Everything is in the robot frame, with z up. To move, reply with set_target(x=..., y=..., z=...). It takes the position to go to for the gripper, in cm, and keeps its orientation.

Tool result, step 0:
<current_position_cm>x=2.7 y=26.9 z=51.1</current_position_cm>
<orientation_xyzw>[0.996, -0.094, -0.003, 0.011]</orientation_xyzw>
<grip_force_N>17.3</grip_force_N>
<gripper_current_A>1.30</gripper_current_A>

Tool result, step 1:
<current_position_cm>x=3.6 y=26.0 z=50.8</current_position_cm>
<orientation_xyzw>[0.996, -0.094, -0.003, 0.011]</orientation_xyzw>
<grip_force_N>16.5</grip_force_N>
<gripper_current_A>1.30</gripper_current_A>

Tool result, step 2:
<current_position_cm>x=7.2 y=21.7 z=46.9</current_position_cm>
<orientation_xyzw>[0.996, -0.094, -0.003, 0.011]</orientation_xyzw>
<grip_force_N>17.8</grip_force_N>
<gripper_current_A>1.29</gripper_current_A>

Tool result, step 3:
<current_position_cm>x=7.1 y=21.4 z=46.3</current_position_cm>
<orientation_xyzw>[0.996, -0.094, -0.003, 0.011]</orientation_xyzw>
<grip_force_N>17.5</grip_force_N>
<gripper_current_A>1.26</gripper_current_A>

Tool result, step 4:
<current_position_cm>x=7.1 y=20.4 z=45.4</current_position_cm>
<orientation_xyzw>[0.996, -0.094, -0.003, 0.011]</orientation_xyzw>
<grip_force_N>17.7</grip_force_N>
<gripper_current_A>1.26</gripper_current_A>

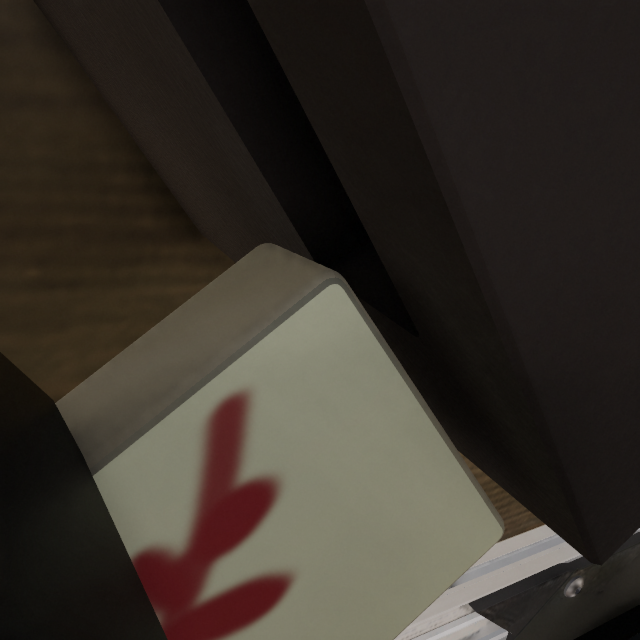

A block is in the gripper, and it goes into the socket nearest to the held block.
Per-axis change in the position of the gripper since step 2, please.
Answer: x=-0.1 y=-1.3 z=-1.5
